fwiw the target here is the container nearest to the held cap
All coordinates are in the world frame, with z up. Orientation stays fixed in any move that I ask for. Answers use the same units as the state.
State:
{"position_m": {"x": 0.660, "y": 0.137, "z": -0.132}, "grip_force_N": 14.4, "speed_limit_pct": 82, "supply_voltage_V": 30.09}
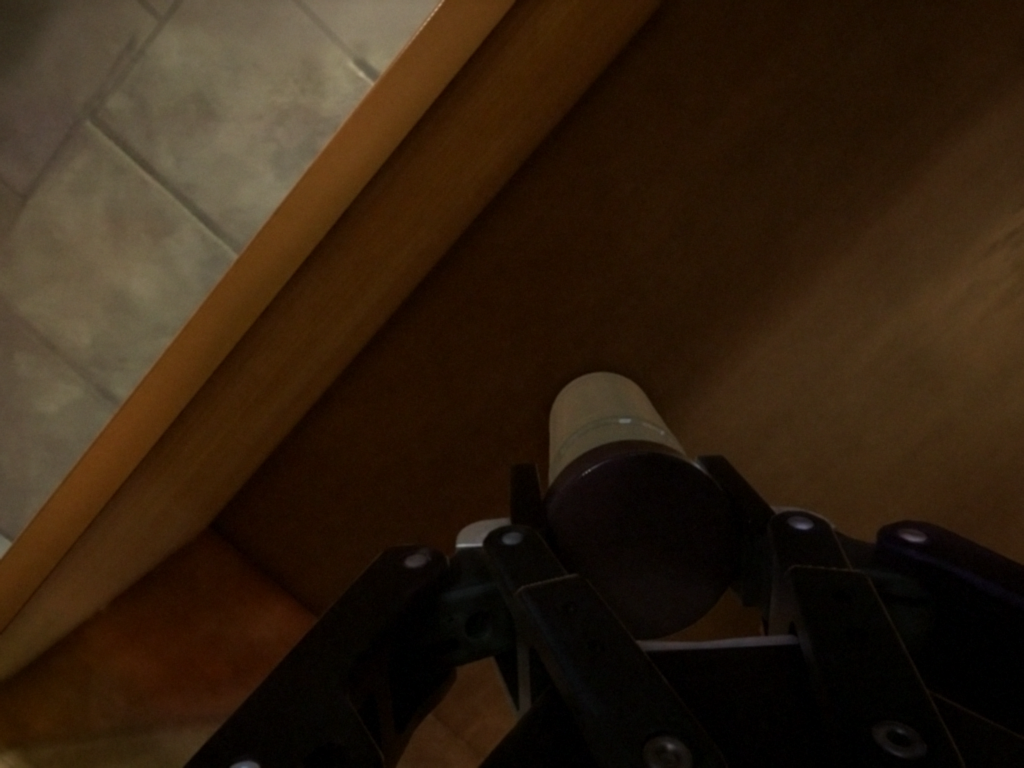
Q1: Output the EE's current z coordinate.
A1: -0.132 m

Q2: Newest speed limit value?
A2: 82%
